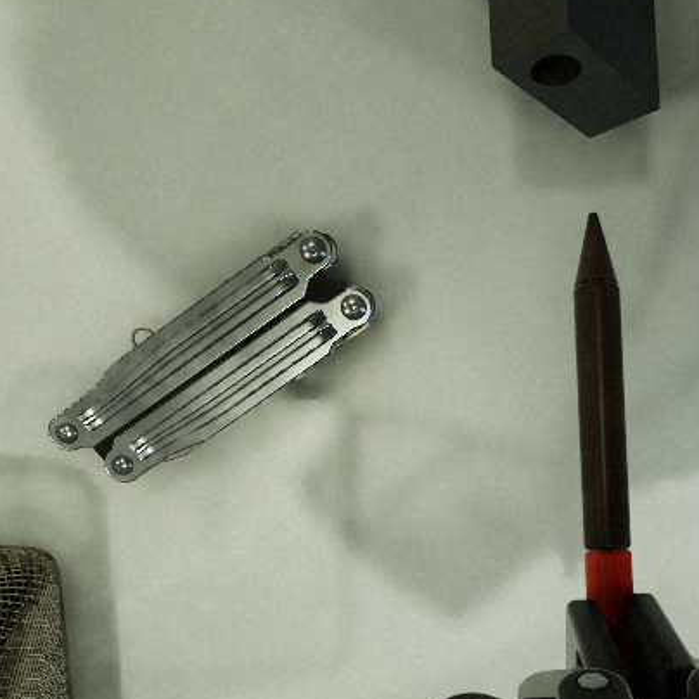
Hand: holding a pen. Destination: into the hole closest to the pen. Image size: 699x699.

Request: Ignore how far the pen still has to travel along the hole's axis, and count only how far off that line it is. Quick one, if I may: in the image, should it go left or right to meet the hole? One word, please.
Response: left

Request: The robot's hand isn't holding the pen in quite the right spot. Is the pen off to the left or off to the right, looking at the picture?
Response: It's off to the right.

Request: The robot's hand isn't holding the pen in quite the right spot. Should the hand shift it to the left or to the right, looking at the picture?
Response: It should shift it to the left.
